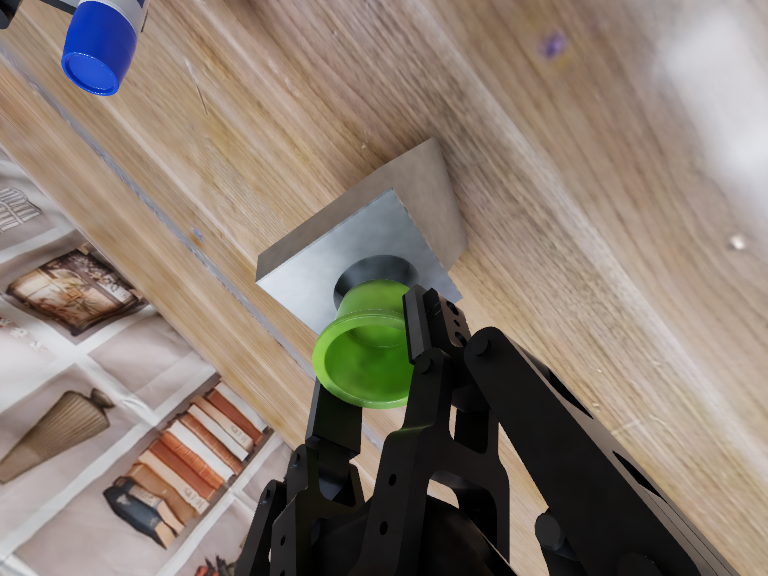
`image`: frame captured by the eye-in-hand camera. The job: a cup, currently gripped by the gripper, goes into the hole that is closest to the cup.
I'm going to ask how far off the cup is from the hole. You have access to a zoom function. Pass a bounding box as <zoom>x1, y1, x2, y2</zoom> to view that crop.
<zoom>290, 200, 460, 370</zoom>
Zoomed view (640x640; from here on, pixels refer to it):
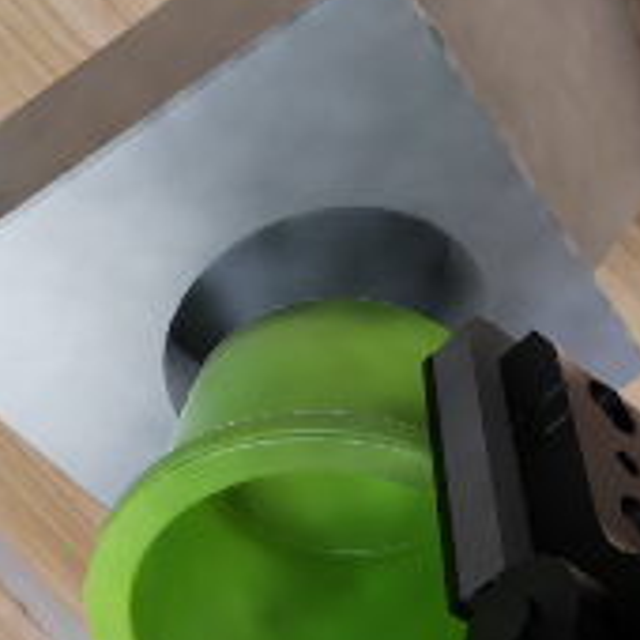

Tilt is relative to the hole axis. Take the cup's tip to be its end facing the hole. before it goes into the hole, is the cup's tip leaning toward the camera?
no

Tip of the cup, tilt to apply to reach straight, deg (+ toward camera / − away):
8°

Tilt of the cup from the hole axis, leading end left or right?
Right

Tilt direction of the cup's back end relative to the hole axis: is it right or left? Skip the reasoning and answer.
Left

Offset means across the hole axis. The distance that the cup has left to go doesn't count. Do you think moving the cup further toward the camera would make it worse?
No

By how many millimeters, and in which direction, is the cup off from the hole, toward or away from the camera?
5.5 mm away from the camera
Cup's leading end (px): [344, 430]
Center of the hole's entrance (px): [332, 352]
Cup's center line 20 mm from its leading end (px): [335, 534]
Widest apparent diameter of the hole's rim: 337 px
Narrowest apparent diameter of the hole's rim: 261 px
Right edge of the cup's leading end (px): [500, 399]
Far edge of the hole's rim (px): [371, 466]
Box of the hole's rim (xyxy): [163, 207, 493, 478]
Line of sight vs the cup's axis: 37°
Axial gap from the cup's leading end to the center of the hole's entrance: 8.9 mm
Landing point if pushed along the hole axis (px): [330, 386]
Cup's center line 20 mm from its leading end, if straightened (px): [382, 541]
